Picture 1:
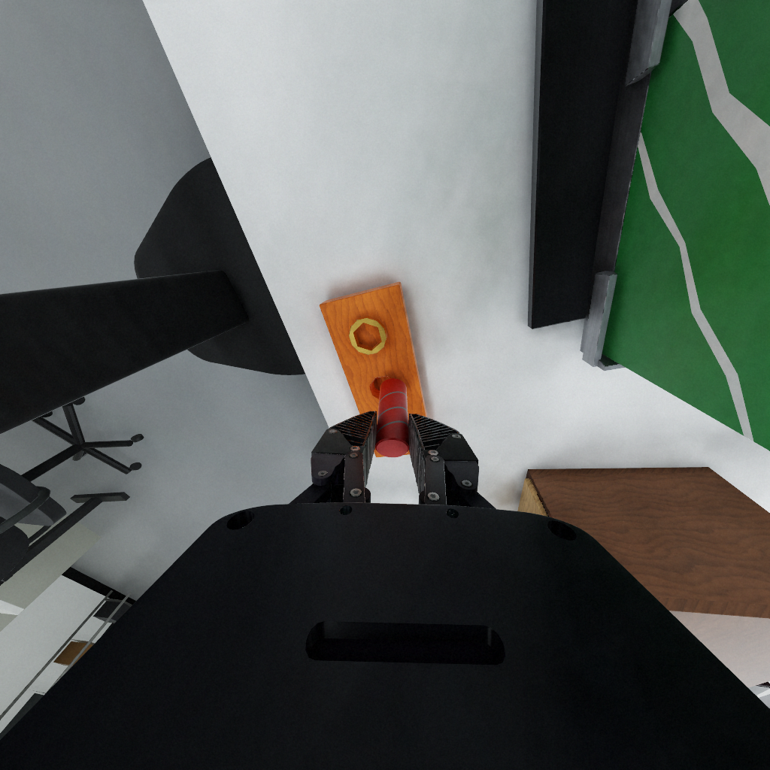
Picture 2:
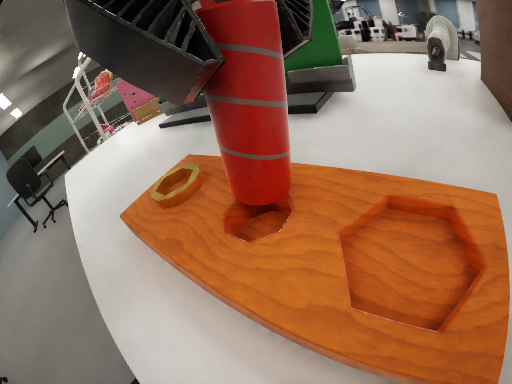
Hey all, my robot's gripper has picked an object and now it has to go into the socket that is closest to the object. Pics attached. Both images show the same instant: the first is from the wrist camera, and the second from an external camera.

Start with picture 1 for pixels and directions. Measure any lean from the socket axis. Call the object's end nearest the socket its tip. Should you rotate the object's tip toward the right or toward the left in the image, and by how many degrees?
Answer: Toward the right, 5°

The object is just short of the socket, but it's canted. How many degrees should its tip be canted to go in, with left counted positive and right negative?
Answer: -5°

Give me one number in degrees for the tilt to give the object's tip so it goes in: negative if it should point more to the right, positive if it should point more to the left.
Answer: -5°

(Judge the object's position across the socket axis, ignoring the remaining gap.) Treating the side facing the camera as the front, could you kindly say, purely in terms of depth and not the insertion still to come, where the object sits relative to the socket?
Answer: In front of it

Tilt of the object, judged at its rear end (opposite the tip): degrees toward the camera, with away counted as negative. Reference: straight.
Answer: -10°

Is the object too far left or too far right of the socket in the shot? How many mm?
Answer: Right, 7.9 mm

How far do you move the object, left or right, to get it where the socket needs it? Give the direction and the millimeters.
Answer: 7.9 mm left

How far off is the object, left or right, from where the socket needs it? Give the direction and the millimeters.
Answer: 7.9 mm right
